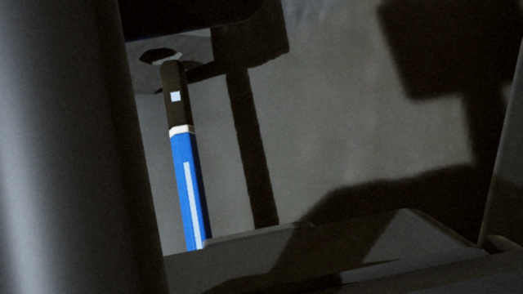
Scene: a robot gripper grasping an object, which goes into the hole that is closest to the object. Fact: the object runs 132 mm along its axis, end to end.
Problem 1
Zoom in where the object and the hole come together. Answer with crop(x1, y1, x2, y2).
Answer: crop(120, 0, 240, 120)
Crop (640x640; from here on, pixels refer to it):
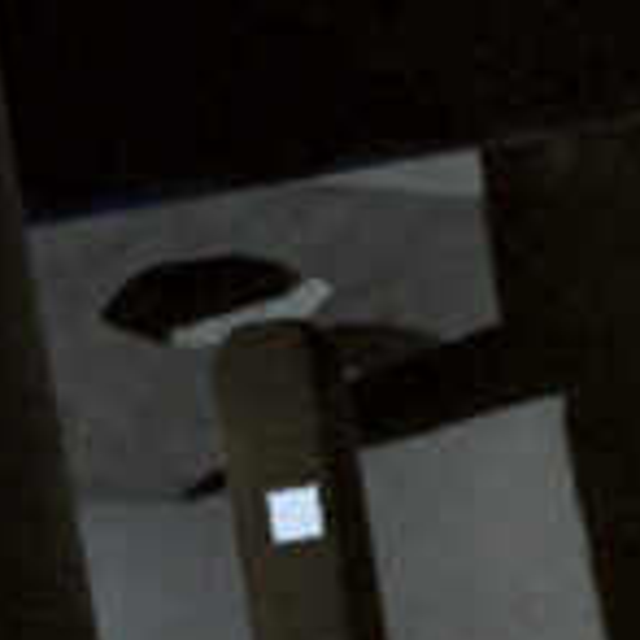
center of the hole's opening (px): (215, 302)
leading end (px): (270, 329)
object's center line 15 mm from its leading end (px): (307, 559)
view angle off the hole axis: 67°
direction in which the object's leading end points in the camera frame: [-0.18, -0.95, 0.24]
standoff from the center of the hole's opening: 1.5 mm
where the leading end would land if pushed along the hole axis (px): (267, 307)
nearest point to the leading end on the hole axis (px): (218, 325)
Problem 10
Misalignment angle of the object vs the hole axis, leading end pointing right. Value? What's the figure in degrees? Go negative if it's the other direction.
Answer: -1
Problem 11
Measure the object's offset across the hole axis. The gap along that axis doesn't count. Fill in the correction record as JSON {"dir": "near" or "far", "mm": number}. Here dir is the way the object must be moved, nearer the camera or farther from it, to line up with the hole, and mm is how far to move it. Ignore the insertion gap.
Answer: {"dir": "near", "mm": 1.6}
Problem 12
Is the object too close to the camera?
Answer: No.
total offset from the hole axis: 3.5 mm
